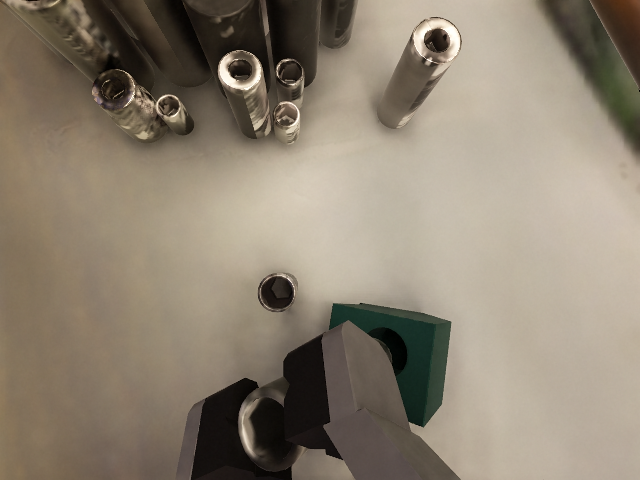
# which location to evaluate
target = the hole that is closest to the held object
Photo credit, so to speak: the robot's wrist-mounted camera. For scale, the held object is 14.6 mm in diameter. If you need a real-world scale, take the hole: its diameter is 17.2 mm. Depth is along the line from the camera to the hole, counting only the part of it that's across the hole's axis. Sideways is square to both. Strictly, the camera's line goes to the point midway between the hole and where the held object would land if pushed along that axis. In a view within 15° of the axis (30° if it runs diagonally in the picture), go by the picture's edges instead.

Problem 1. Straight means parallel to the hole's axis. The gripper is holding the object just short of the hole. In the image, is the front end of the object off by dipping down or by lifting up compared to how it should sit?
up
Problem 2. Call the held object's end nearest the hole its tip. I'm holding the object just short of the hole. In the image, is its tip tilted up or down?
Up
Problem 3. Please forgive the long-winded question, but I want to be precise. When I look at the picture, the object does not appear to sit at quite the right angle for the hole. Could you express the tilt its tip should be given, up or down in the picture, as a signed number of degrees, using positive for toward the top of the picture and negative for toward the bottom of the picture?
-5°
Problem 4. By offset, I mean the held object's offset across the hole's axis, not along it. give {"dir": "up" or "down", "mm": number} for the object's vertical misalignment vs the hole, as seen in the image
{"dir": "down", "mm": 0.7}
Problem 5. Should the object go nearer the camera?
Yes
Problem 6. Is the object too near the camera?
No
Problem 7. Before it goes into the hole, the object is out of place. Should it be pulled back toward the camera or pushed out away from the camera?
Pulled back
